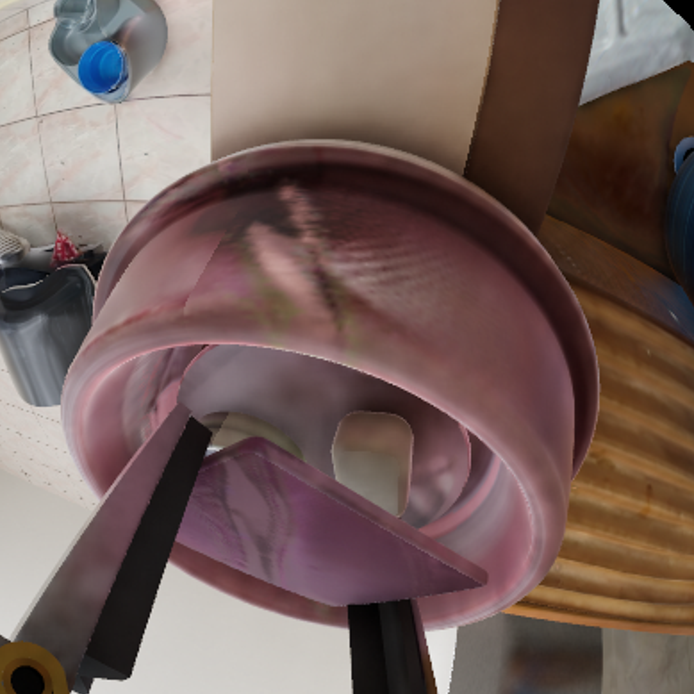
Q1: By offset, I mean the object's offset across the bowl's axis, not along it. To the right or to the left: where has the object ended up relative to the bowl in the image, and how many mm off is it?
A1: To the right, 1.6 mm
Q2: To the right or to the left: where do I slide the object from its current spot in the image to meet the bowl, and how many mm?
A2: To the left, 1.6 mm
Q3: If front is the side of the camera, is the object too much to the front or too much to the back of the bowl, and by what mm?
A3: Too much to the front, 13.0 mm.
